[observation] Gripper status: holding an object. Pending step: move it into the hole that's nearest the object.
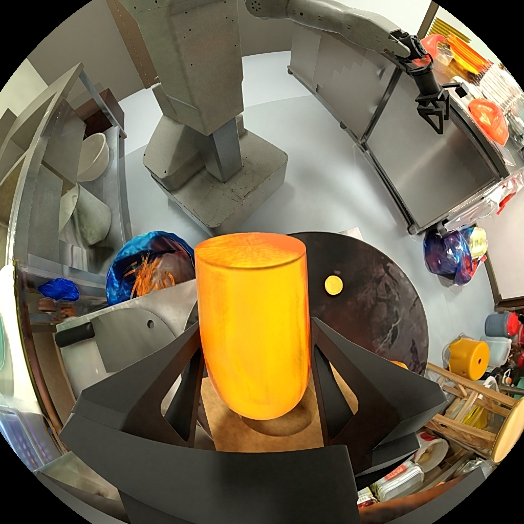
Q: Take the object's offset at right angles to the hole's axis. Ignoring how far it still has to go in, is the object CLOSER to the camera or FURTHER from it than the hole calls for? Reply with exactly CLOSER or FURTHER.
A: CLOSER
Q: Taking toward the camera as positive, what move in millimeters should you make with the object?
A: -9 mm
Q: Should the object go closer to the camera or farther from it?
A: Farther
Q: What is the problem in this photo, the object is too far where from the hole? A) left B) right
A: A
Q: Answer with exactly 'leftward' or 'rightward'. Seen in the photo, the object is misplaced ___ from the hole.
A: leftward
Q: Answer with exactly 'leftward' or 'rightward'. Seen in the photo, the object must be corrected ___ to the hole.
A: rightward
